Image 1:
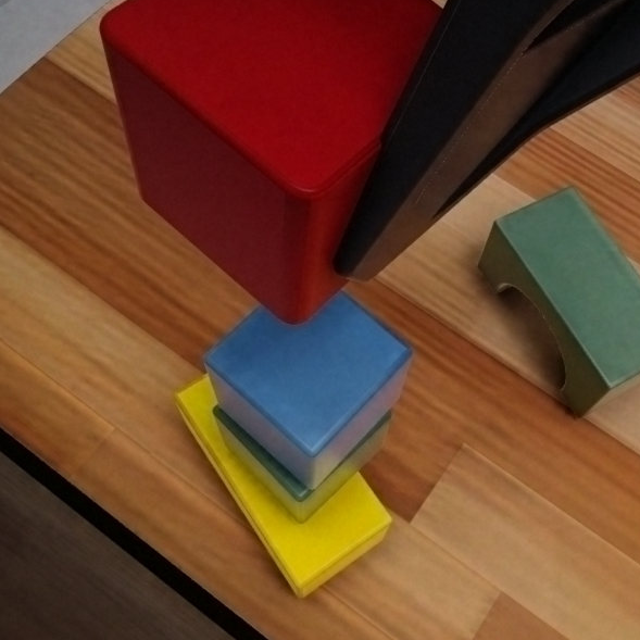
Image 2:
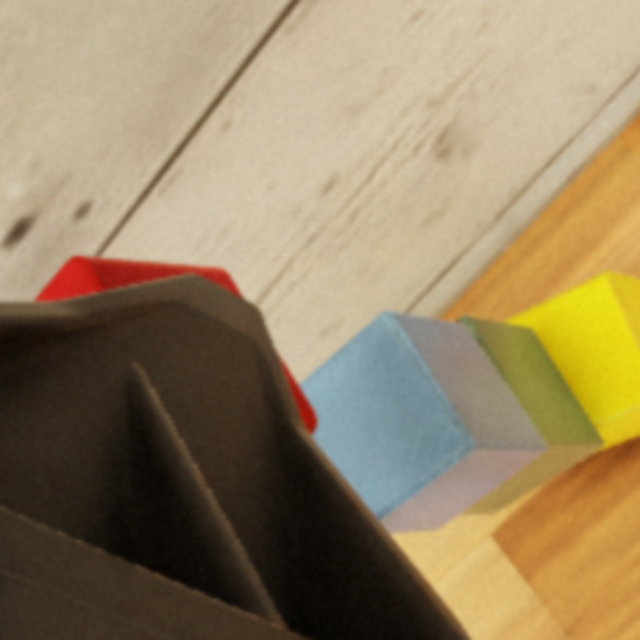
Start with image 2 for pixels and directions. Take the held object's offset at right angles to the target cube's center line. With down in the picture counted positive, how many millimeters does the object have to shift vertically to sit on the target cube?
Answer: 2.0 mm
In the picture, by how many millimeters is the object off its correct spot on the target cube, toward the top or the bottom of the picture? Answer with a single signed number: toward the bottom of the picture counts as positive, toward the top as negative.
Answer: -2.0 mm
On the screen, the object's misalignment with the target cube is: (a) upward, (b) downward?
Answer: (a) upward
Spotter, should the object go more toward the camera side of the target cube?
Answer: No
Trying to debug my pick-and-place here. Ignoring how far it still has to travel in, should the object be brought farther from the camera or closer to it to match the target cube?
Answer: Farther
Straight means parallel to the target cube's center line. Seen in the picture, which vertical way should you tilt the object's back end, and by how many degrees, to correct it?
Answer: Up, 3.7°
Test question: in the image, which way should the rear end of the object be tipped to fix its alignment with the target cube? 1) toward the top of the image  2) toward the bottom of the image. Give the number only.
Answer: 1
